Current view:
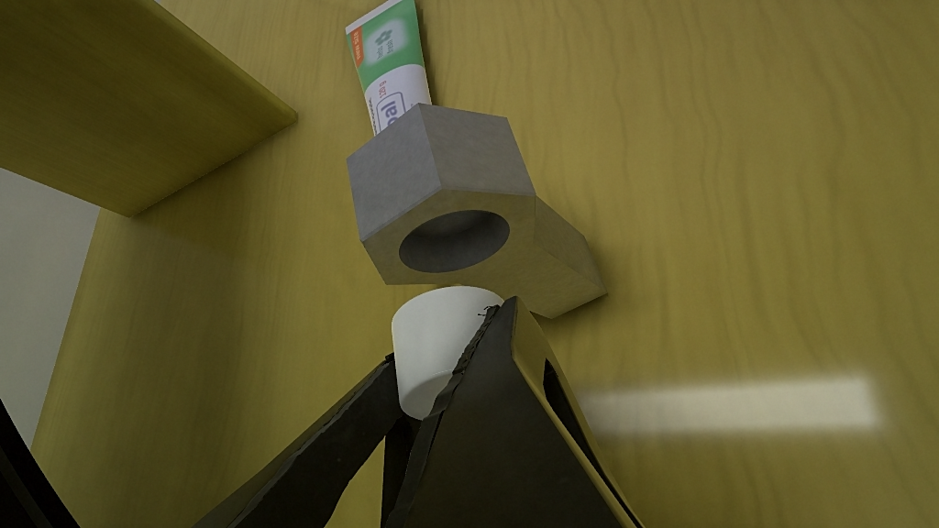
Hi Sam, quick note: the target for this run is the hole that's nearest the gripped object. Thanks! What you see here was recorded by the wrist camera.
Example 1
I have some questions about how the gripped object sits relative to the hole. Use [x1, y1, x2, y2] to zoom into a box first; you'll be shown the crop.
[280, 200, 530, 450]
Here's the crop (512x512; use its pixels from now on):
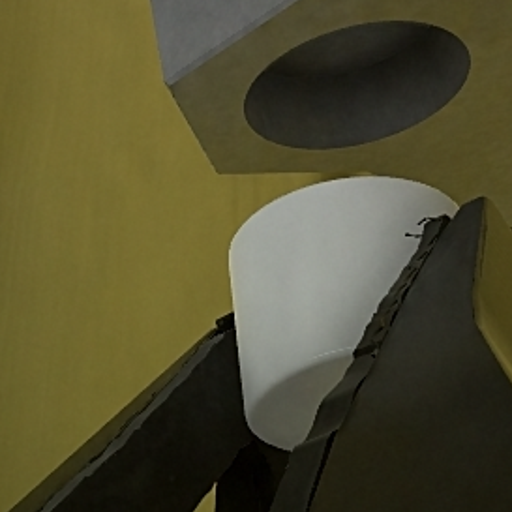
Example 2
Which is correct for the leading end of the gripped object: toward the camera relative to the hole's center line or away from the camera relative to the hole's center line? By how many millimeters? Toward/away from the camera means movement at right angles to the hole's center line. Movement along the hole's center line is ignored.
0 mm
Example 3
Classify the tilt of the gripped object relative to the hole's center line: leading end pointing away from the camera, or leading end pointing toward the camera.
Away
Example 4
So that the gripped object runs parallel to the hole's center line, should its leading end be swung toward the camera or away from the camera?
Toward
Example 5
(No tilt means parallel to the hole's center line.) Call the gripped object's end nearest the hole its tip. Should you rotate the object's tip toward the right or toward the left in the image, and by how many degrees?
Toward the left, 4°
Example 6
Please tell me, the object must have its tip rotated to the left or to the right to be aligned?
To the left.
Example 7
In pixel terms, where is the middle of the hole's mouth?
x=358, y=90
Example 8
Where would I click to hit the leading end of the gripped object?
x=348, y=245
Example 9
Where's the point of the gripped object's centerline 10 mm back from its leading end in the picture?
x=362, y=329
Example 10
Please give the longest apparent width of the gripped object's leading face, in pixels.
240 px
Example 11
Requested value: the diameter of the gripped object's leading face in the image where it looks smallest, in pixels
126 px
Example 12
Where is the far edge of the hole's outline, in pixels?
x=370, y=142
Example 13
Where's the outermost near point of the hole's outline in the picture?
x=345, y=27
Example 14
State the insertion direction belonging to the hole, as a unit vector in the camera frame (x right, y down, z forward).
[-0.24, -0.85, 0.46]
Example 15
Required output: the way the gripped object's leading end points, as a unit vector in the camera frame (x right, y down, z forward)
[-0.16, -0.78, 0.61]
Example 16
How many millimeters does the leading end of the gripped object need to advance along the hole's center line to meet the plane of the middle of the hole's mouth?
18 mm
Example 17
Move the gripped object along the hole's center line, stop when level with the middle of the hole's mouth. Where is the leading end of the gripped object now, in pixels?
x=312, y=100
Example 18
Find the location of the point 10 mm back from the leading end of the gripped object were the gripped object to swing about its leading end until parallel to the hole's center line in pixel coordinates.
x=370, y=334
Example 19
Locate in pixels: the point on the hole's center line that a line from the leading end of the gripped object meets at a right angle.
x=398, y=233
